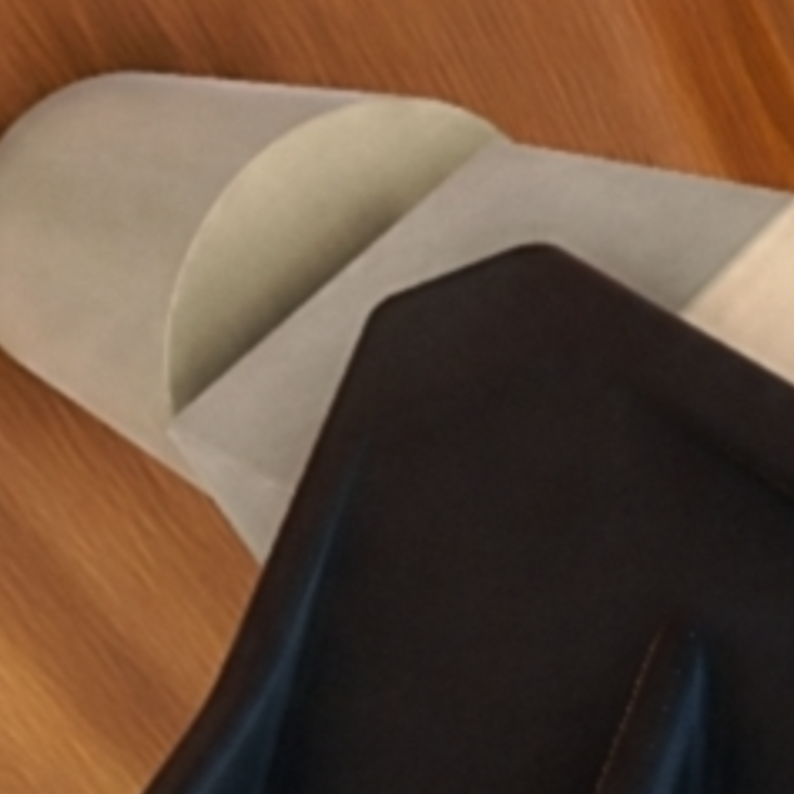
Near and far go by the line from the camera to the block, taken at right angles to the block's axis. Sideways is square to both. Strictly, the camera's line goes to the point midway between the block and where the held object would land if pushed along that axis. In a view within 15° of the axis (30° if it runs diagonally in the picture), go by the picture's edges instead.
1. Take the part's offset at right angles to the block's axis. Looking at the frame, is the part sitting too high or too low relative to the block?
Too low

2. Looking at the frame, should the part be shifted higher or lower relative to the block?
Higher

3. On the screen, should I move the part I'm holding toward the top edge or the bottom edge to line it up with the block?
top

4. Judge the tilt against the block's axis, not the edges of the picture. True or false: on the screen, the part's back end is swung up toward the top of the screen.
True

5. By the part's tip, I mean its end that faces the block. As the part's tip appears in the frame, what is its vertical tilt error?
Tip tilted down

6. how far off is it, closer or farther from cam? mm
farther, 3.6 mm
